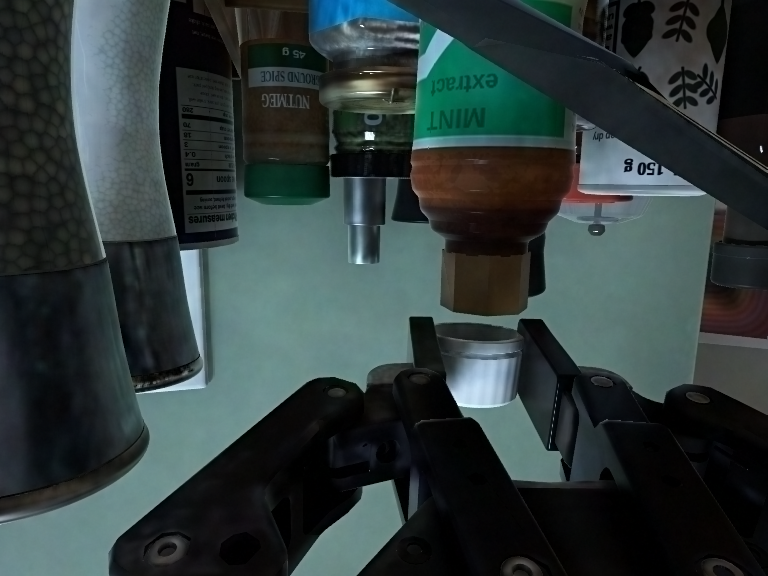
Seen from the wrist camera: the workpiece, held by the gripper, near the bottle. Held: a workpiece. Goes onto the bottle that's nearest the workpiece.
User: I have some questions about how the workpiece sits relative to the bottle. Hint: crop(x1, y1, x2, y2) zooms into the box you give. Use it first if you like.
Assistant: crop(410, 270, 570, 430)
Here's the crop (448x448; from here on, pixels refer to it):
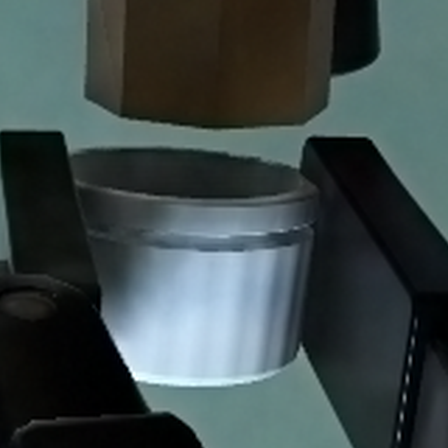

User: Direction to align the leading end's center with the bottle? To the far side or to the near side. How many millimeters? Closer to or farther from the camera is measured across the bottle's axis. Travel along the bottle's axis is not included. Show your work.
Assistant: Leading end at (178, 171), bottle at (205, 102)
Gap along the axis ≈ 8.7 mm
Pushed straight on, it lands at (182, 92)
Its miss has a component of 8.2 px to the far side
Scale that way ≈ 1.97 px/mm
Offset = 8.2 / 1.97 = 4.2 mm
Answer: 4.2 mm to the near side

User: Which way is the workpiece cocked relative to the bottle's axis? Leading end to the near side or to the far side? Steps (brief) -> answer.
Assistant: Leading end at (178, 171)
10 mm back along its center line: (173, 262)
If it were straight, that would be at (174, 261)
The difference has a component of 1.7 px to the near side
At about 2.87 px/mm, that's 1.7 / 2.87 = 0.6 mm
Its rear end leans asin(0.6 / 10) = 3° that way, so its leading end points to the far side
Answer: Far side

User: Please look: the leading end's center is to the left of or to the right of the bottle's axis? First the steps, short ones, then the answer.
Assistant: Leading end at (178, 171), bottle at (205, 102)
Gap along the axis ≈ 8.7 mm
Pushed straight on, it lands at (182, 92)
Its miss has a component of 23.7 px left
Scale that way ≈ 9.69 px/mm
Offset = 23.7 / 9.69 = 2.4 mm
Answer: Left
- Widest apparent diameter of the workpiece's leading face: 285 px
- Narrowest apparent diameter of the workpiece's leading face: 55 px
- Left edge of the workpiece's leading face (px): (38, 161)
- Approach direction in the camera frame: [0.01, -0.98, -0.18]
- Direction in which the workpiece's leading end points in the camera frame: [0.04, -0.99, -0.13]
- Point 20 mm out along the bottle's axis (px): (196, 286)
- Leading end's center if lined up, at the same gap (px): (201, 183)
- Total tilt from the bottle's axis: 4 deg
